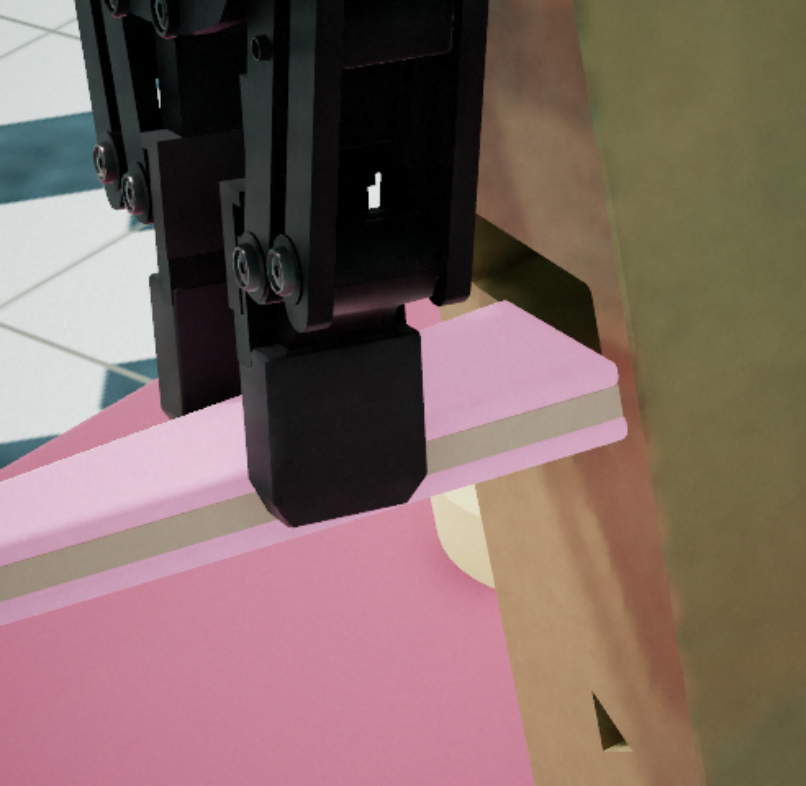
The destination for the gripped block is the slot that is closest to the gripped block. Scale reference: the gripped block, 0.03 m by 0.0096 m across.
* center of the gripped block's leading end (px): [568, 365]
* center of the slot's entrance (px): [528, 284]
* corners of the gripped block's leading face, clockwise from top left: [509, 295], [618, 361], [631, 439], [523, 368]
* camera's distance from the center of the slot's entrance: 35.3 cm
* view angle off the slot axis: 67.1°
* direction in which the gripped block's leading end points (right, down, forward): [0.90, -0.29, 0.33]
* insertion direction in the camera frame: [0.85, -0.38, 0.37]
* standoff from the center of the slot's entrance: 4.9 mm
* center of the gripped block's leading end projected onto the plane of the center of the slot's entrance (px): [603, 349]
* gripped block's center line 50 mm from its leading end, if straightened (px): [188, 534]
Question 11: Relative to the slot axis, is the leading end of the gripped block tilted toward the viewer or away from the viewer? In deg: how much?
toward, 2.7°
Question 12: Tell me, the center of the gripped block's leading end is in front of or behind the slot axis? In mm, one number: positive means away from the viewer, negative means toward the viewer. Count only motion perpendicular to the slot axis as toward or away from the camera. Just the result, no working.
-13.1
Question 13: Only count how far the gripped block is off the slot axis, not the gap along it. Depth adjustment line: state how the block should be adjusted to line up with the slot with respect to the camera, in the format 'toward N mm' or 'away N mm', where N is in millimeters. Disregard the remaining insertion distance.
away 13.1 mm
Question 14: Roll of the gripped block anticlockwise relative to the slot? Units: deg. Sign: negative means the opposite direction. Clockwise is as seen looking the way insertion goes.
7.8
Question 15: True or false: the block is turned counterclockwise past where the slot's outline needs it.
True
